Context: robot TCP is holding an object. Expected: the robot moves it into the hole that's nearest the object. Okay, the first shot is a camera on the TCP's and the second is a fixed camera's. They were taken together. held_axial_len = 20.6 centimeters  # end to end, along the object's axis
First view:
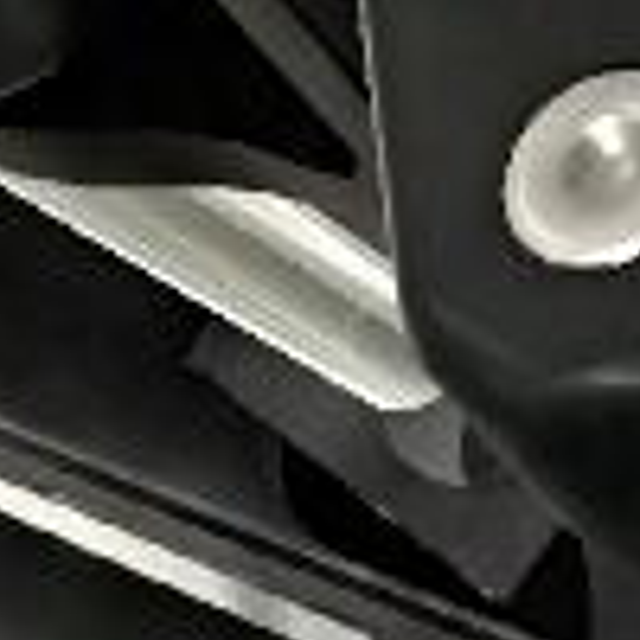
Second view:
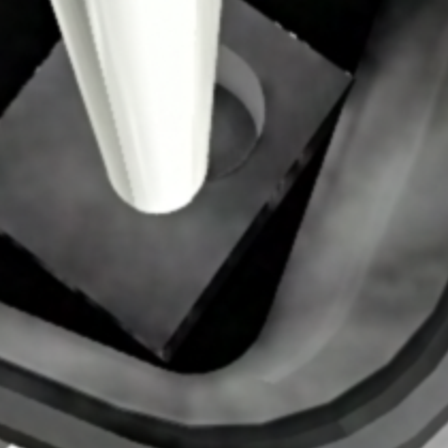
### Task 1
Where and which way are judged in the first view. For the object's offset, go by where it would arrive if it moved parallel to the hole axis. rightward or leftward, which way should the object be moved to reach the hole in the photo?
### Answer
rightward
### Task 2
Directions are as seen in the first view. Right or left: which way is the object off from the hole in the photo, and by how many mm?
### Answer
Left, 5.0 mm
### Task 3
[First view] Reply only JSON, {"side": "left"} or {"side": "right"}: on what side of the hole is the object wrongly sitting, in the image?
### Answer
{"side": "left"}
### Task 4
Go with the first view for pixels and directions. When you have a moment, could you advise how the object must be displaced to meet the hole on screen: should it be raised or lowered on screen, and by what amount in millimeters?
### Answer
Lowered, 4.2 mm
